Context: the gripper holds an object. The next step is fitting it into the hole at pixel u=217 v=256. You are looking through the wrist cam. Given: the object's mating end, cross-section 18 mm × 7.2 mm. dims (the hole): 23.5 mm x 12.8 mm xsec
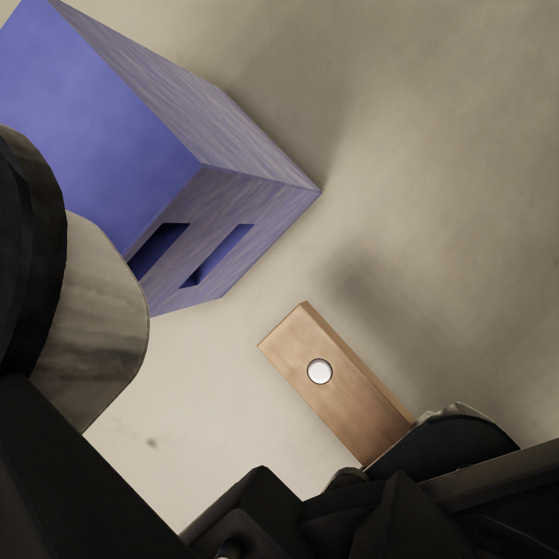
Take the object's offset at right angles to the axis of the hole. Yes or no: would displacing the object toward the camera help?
Yes
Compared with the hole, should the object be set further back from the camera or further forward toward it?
Further forward
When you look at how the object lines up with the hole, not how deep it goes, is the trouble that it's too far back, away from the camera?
Yes
